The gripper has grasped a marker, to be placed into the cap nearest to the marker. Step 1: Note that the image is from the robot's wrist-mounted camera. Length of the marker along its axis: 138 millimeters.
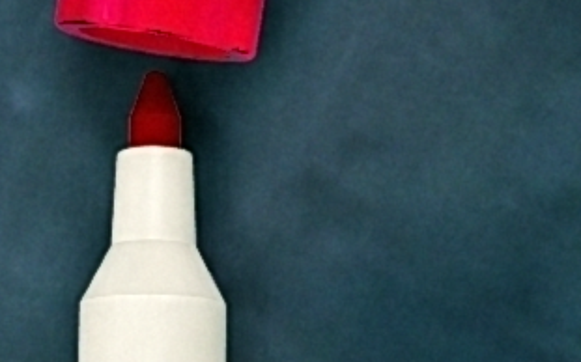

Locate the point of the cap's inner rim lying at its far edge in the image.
(153, 50)
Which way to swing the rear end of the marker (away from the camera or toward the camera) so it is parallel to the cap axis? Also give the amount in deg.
10° away
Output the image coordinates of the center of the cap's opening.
(154, 43)
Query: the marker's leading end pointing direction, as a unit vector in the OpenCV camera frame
[0.01, -1.00, 0.07]
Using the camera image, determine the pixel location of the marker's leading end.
(155, 73)
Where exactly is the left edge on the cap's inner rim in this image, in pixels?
(78, 30)
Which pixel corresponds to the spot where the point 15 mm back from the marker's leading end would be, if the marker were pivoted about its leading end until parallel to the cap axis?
(128, 247)
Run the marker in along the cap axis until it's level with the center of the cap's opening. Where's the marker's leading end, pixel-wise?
(159, 48)
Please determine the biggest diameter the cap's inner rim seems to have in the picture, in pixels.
153
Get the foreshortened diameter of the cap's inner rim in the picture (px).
17
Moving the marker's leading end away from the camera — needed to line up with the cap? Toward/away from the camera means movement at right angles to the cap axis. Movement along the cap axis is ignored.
no
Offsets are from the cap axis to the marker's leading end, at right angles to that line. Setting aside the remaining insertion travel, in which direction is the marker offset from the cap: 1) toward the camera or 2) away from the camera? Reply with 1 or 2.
2
